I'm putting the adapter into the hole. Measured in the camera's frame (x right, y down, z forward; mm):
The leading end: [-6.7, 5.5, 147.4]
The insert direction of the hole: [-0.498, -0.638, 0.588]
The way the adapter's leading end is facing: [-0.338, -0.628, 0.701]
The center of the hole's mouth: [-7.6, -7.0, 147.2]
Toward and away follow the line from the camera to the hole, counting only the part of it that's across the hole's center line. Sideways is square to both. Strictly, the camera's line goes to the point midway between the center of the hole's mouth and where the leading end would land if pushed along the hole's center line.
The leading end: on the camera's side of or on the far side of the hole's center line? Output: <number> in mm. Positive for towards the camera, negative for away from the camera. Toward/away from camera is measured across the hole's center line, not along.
-6.6
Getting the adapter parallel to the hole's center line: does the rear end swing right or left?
right
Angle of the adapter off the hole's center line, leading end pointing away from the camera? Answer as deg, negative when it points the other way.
9
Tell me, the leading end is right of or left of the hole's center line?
left
